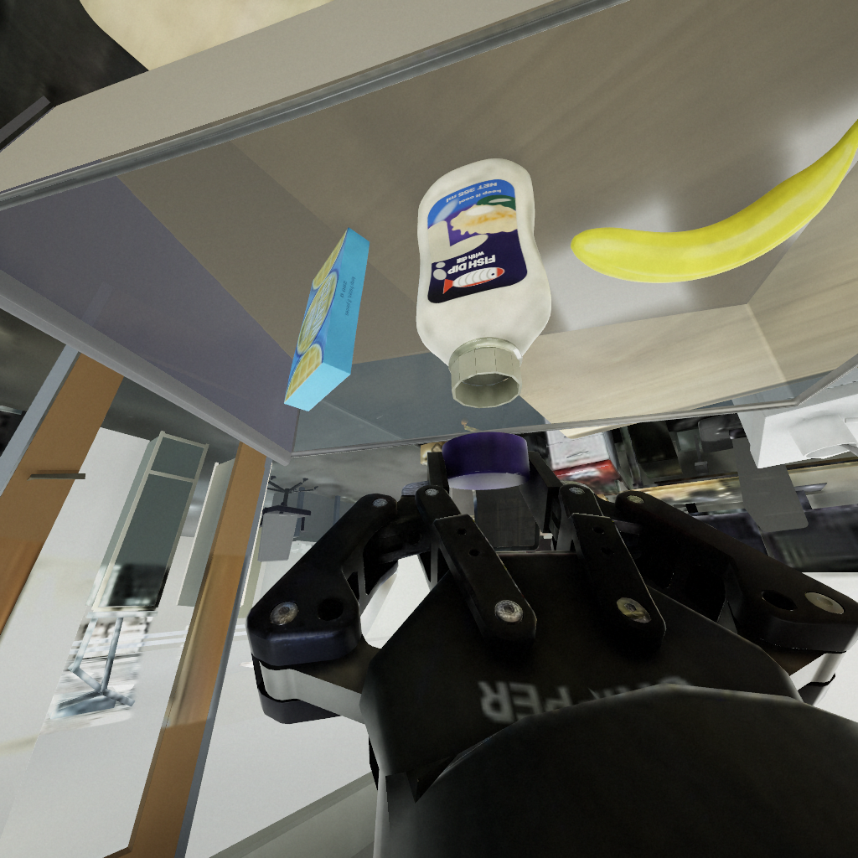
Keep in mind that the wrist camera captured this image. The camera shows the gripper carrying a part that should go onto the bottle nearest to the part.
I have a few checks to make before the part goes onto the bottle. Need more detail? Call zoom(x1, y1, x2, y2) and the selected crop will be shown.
zoom(370, 350, 560, 540)
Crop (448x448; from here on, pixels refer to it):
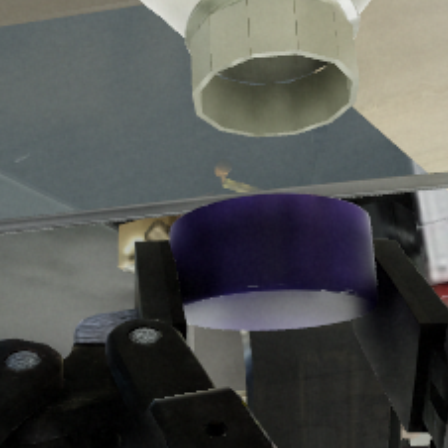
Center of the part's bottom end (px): (266, 226)
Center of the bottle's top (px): (275, 98)
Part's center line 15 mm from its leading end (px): (271, 299)
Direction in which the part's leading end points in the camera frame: [-0.02, -0.94, 0.34]

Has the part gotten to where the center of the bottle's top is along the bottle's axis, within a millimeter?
No
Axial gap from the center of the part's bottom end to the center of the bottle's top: 30 mm
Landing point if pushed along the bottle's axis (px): (257, 98)

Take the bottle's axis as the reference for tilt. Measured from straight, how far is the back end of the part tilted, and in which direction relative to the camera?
5°, away from the camera

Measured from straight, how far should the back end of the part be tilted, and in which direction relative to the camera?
5°, toward the camera

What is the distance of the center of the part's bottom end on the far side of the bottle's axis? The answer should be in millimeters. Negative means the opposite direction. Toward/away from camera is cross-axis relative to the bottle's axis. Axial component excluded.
-1
